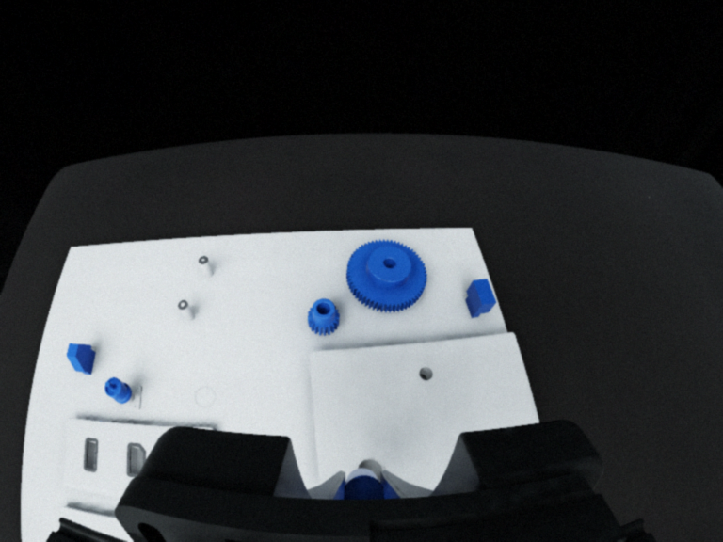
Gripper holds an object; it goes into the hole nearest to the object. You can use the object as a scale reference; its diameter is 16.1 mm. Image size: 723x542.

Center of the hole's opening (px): (372, 471)
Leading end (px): (362, 482)
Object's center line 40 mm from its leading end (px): (363, 492)
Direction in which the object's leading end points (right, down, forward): [-0.01, 0.46, 0.89]
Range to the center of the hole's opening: 22.7 cm
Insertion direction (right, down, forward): [-0.09, 0.56, 0.82]
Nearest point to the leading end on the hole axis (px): (378, 468)
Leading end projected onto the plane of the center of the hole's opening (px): (357, 483)
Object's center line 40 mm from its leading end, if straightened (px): (371, 481)
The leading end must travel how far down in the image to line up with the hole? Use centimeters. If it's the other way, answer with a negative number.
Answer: -0.77
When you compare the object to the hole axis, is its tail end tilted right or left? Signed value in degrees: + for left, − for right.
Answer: 5
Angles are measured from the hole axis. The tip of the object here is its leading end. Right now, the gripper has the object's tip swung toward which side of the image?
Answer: Right
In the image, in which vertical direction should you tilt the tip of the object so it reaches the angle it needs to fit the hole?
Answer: Down
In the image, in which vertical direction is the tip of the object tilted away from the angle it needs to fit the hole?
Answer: Up
